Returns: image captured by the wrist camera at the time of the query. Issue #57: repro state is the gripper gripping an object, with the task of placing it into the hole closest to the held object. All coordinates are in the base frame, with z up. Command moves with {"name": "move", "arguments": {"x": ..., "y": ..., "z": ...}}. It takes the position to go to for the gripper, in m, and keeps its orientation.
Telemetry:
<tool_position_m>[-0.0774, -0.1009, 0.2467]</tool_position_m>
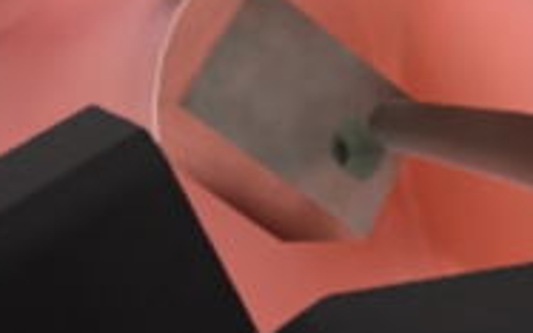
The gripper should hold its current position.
{"name": "move", "arguments": {"x": -0.0774, "y": -0.1009, "z": 0.2467}}
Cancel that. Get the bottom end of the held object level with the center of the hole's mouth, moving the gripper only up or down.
{"name": "move", "arguments": {"x": -0.0774, "y": -0.1009, "z": 0.2398}}
